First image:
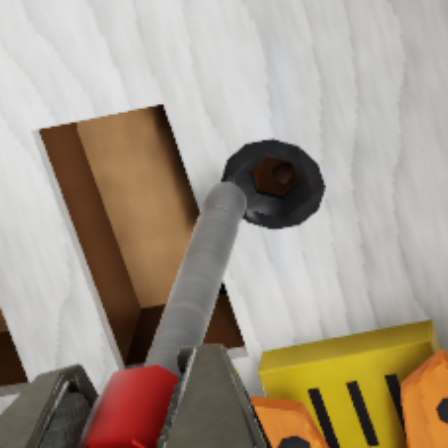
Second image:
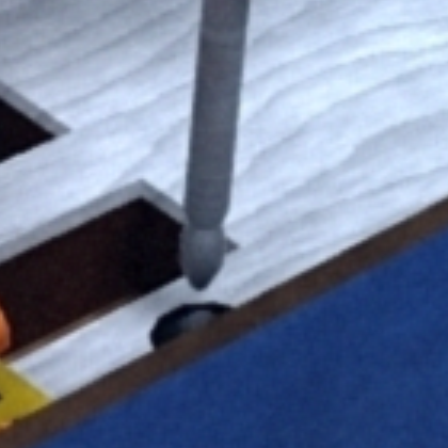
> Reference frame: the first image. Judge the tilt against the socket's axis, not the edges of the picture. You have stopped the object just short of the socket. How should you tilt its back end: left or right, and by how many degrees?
Right, 2.5°
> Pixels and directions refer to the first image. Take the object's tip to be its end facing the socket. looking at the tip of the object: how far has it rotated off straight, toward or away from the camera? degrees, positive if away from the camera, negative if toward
+3.1°
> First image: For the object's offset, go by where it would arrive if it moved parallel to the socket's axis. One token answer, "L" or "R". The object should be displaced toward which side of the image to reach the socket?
R
